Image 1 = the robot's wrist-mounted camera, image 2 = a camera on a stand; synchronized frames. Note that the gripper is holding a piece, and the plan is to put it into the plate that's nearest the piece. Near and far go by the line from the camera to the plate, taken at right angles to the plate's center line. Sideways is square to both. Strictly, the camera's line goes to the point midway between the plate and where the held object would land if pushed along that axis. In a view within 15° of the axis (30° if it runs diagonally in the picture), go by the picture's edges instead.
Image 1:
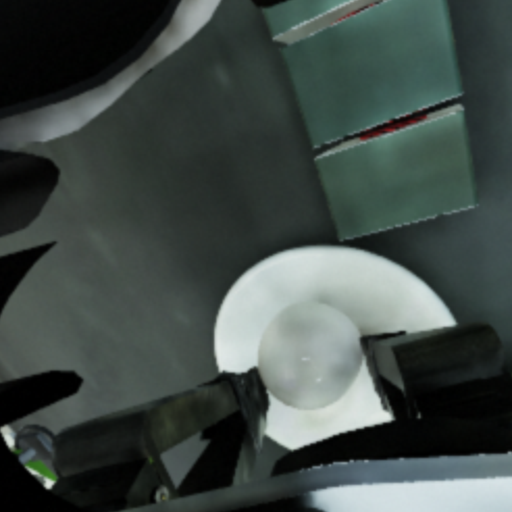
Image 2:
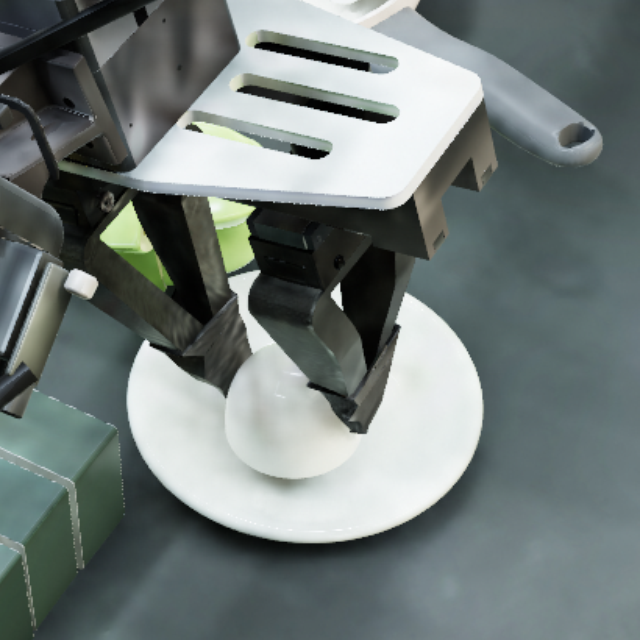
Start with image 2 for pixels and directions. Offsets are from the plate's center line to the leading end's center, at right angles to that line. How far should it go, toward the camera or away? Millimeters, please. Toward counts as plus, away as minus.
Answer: -13 mm
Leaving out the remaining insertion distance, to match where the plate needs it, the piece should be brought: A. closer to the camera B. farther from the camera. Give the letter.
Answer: B
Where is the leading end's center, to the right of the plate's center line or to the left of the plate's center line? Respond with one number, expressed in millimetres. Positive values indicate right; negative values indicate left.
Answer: -4
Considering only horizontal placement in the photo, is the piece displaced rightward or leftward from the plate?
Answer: It's displaced leftward.
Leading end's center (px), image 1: (314, 347)
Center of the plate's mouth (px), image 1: (333, 372)
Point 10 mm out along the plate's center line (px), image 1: (327, 387)
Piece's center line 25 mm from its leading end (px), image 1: (297, 384)
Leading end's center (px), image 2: (294, 427)
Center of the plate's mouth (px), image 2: (307, 395)
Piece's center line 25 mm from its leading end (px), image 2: (293, 366)
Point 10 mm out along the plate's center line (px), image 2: (308, 372)
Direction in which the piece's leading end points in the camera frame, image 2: [-0.04, 0.60, 0.80]
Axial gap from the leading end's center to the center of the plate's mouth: 1 mm
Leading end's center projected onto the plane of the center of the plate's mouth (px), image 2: (294, 430)
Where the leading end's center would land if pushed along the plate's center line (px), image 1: (315, 345)
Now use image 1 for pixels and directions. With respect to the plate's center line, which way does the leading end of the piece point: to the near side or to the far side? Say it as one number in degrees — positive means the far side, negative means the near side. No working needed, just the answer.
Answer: +1
